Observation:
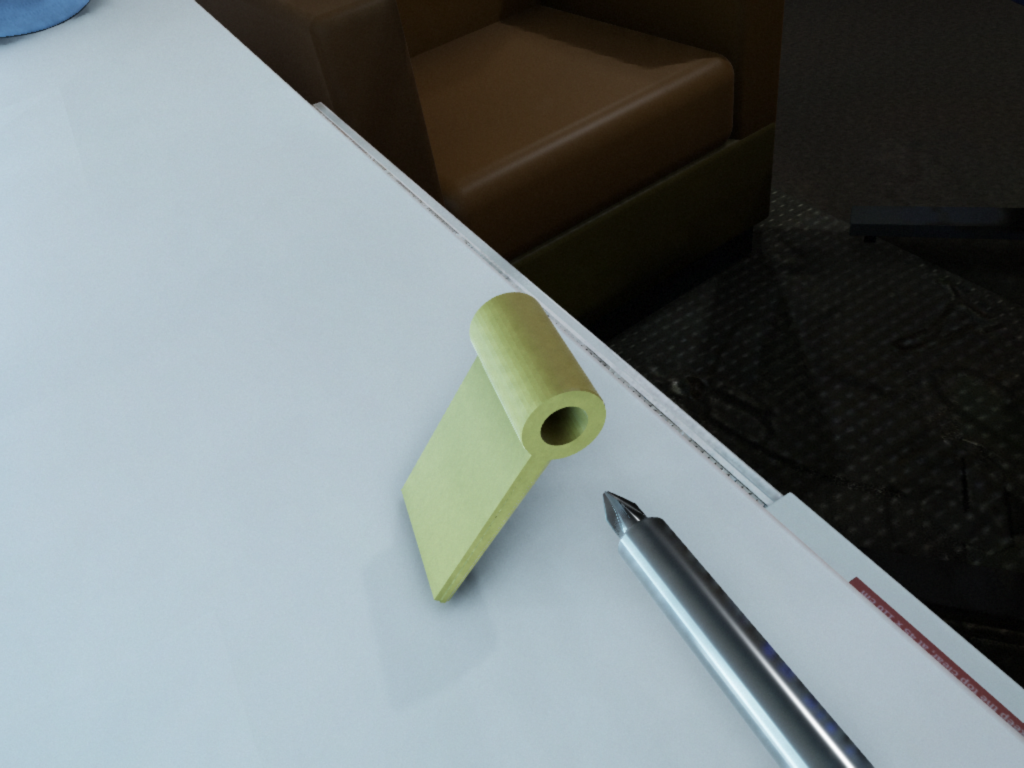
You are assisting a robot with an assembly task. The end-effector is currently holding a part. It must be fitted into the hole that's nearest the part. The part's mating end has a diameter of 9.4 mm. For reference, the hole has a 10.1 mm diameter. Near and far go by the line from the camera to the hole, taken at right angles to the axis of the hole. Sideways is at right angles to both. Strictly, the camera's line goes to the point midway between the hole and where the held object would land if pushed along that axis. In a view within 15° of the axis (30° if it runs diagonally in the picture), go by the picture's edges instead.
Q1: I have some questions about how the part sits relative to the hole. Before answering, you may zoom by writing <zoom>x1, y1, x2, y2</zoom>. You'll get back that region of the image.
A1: <zoom>410, 320, 780, 690</zoom>
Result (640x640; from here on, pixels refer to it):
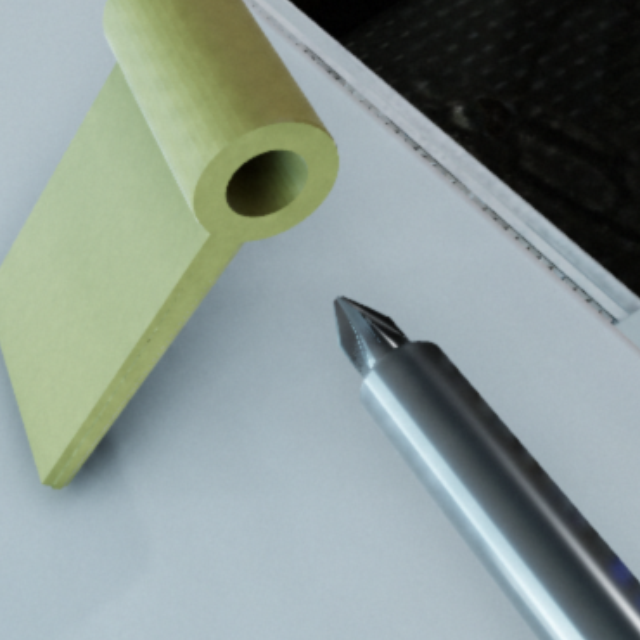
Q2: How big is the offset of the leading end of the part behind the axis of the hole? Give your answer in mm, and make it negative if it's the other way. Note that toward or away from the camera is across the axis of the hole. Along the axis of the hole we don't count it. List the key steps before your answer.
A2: Leading end at (338, 298), hole at (267, 184)
Gap along the axis ≈ 19.1 mm
Pushed straight in, it lands at (268, 178)
Its miss has a component of 4.3 px toward the viewer
Scale that way ≈ 5.9 px/mm
Offset = 4.3 / 5.9 = 0.7 mm
Answer: -0.7
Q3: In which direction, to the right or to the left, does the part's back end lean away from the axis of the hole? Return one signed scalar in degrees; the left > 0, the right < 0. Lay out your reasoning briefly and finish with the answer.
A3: Leading end at (338, 298)
30 mm back along its center line: (521, 527)
If it were straight, that would be at (482, 549)
The difference has a component of 45.3 px to the right
At about 11.69 px/mm, that's 45.3 / 11.69 = 3.9 mm
Its back end leans asin(3.9 / 30) = 7° that way, so its leading end points to the left
Answer: -7
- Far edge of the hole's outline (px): (281, 209)
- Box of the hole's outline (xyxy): [225, 149, 307, 217]
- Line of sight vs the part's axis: 56°
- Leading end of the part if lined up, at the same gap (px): (336, 304)
